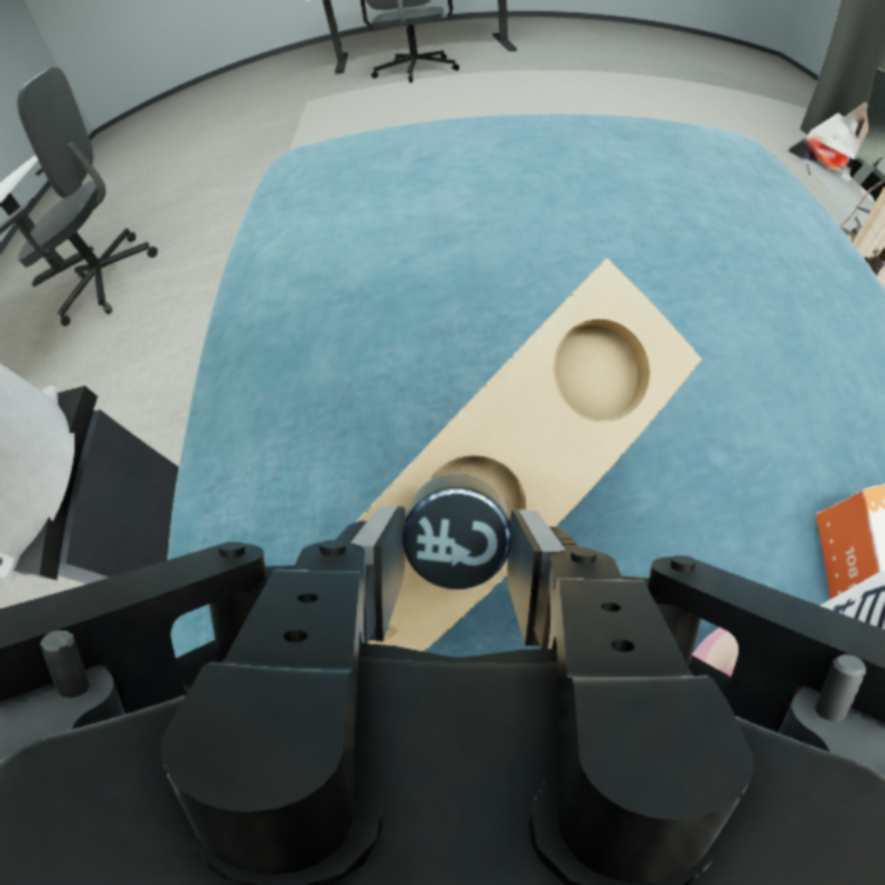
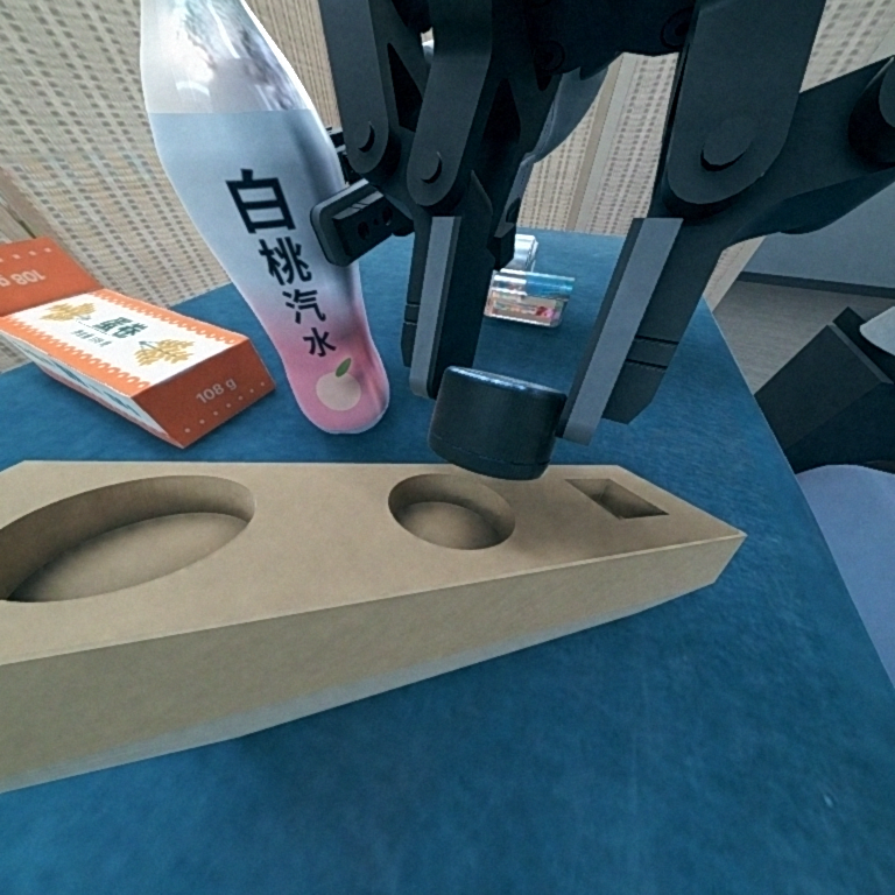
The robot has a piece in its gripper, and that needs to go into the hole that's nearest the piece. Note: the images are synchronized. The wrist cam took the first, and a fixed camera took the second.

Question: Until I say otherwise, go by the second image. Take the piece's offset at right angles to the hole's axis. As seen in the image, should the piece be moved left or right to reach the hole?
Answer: Left
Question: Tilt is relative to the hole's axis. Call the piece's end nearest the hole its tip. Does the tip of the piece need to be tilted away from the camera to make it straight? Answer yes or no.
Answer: yes
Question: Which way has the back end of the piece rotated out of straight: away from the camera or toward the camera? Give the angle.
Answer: Away from the camera, 3°
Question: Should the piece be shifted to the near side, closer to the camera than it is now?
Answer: No
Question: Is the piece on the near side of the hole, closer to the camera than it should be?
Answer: Yes
